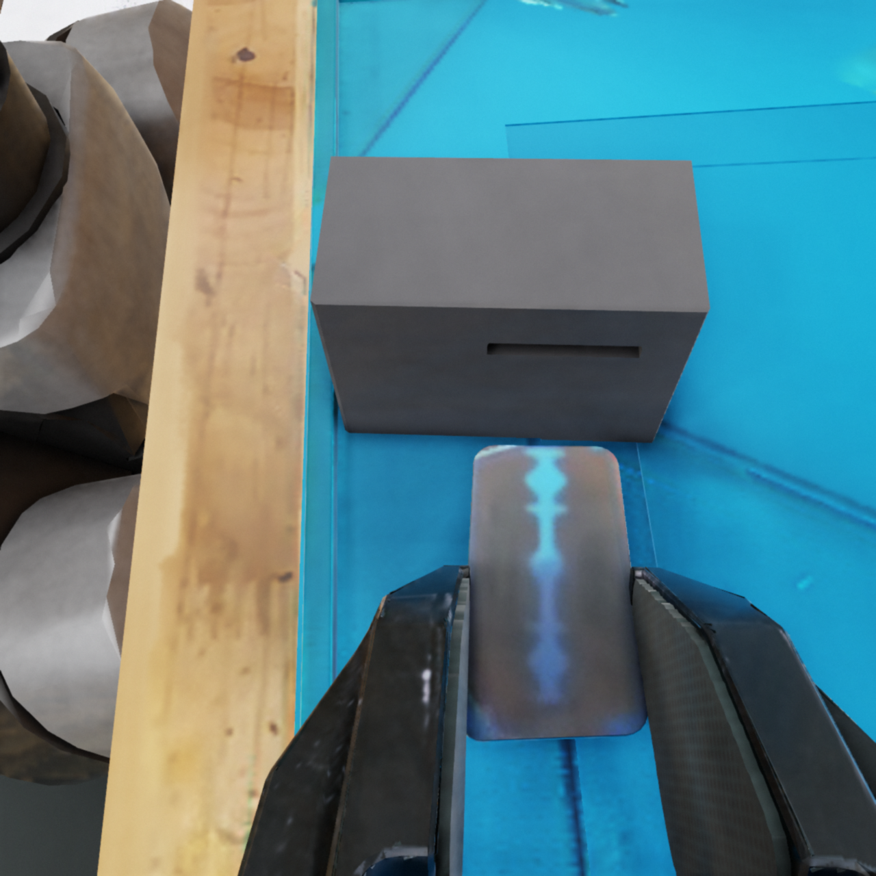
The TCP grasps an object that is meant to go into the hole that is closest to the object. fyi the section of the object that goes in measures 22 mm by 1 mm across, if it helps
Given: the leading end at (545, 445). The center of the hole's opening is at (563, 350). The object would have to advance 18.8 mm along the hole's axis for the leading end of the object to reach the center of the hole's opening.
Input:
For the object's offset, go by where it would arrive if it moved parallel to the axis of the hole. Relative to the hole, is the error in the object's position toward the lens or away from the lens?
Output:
Toward the lens
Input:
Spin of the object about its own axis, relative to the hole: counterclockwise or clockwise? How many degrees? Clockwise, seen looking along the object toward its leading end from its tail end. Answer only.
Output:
counterclockwise, 1 degree
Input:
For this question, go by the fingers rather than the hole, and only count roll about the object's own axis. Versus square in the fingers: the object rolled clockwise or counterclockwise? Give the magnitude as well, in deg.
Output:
0 degrees
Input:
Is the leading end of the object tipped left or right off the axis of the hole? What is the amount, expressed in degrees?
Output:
0 degrees
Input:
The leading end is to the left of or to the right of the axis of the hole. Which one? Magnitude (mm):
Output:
left, 3.0 mm
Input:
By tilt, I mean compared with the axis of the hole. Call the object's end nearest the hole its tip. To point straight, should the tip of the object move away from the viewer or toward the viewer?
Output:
toward
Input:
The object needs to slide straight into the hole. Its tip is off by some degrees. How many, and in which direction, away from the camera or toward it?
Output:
3 degrees, away from the camera.
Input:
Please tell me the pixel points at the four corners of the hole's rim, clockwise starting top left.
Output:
(487, 343), (643, 346), (639, 357), (486, 354)
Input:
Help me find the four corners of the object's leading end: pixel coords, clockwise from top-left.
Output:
(478, 442), (614, 445), (613, 449), (478, 446)
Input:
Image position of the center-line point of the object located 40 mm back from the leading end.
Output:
(550, 734)
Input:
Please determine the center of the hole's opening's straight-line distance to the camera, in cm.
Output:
13.5 cm
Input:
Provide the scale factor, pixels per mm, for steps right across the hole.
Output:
6.4
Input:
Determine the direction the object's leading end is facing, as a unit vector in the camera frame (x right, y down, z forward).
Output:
[0.05, -0.86, 0.51]
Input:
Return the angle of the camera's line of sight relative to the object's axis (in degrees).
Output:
60 degrees
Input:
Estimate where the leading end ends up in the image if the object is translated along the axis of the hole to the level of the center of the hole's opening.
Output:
(544, 337)
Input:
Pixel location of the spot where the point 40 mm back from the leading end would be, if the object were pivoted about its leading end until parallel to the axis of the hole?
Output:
(549, 737)
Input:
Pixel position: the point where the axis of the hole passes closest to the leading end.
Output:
(566, 457)
